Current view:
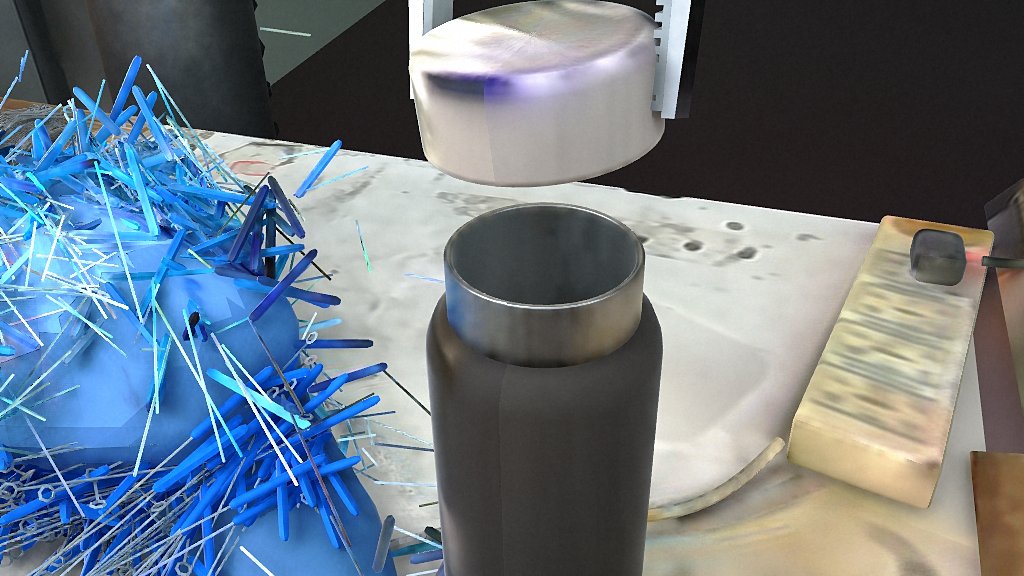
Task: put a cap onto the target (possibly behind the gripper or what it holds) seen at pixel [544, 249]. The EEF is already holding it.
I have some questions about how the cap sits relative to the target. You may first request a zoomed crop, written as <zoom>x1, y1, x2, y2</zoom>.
<zoom>240, 0, 720, 480</zoom>
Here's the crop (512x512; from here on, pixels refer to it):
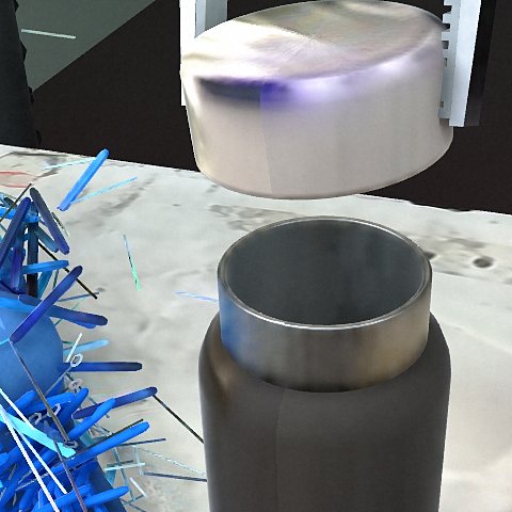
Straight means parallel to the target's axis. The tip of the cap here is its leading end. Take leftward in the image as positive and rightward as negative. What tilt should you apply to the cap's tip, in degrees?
5°
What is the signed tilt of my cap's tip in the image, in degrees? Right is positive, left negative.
5°
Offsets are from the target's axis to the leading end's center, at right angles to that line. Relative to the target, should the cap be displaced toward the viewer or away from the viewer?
Toward the viewer
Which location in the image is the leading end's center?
(322, 139)
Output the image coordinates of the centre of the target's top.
(324, 266)
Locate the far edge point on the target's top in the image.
(324, 213)
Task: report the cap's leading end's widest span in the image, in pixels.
260 px
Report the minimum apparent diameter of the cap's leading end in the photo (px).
107 px
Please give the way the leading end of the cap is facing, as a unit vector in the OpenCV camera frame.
[0.11, 0.83, 0.55]
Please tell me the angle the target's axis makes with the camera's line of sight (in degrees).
58 degrees
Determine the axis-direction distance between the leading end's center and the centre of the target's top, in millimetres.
33.5 mm
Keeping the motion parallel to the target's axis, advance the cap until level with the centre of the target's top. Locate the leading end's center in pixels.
(322, 248)
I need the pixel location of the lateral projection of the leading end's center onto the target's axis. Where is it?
(324, 155)
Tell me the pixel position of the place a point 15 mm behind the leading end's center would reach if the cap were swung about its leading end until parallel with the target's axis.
(322, 85)
